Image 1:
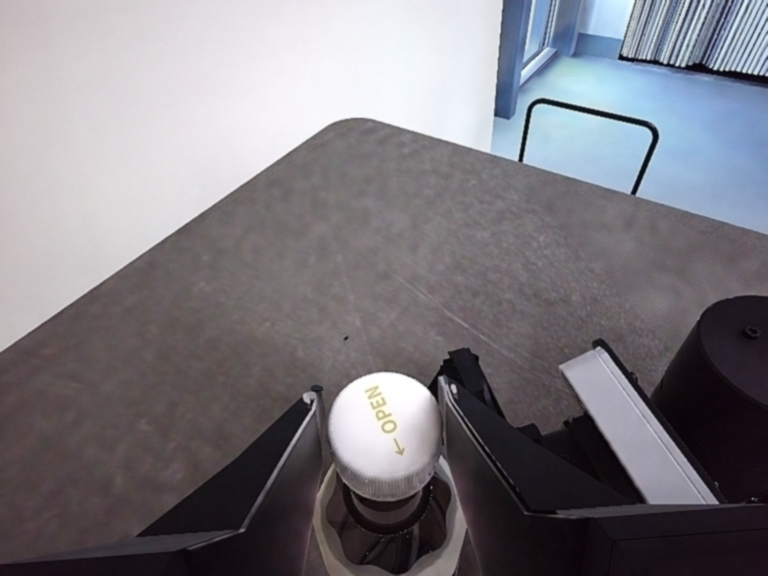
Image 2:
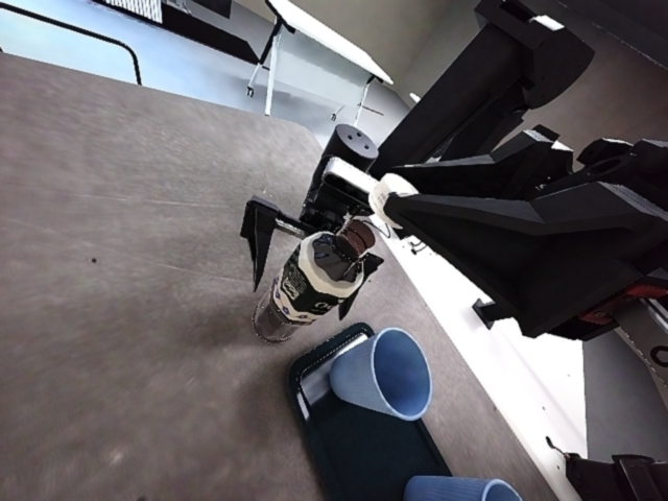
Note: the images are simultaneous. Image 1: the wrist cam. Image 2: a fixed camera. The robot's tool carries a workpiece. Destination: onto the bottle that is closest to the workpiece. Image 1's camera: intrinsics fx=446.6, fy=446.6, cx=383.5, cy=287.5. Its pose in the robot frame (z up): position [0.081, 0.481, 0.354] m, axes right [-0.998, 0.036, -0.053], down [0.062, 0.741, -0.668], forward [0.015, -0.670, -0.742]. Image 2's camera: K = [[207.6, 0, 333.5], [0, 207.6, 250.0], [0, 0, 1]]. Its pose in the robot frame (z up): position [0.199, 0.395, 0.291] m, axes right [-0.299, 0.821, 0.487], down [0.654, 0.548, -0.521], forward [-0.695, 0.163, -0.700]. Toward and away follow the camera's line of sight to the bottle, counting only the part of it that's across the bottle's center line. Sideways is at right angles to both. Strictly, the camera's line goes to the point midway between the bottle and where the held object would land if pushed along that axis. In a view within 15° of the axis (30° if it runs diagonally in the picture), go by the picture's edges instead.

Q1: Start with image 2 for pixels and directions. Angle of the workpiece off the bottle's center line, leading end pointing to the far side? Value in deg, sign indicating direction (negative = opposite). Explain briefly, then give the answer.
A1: Leading end at [388, 209]
10 mm back along its center line: [399, 197]
If it were straight, that would be at [399, 198]
The difference has a component of 0.1 px to the far side
At about 0.72 px/mm, that's 0.1 / 0.72 = 0.1 mm
Its top leans asin(0.1 / 10) = 1° that way, so its leading end points to the near side
=> -1

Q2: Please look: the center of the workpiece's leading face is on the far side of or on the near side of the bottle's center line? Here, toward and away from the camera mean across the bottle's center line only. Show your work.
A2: Image 2: leading end at [388, 209], bottle at [361, 233]
Image 1: leading end at [386, 445], bottle at [385, 471]
Let g be the gap along the axis, d the offset away from image 2's camera, and s the offset downward in image 2
s ≈ 1.4 mm
In image 2 it looks 21.5 mm out along the axis: 0.81 g + 0.59 d = 21.5
In image 1 it looks 1.4 mm across the axis (right is positive): 0.93 d - 0.38 s = 1.4
Solving: g = 25.0 mm, d = 2.1 mm
=> far side
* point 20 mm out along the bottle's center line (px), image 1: [381, 446]
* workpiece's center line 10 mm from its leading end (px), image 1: [385, 429]
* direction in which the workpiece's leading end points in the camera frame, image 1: [0.04, 0.68, 0.74]
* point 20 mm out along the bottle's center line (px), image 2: [380, 214]
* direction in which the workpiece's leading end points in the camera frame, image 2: [-0.48, 0.54, 0.69]
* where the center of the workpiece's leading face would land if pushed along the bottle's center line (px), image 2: [364, 233]
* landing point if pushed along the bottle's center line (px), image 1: [390, 476]

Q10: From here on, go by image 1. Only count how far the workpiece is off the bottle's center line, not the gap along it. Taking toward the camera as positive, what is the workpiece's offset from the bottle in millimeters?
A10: 2.0 mm

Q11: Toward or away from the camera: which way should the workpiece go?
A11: Away from the camera
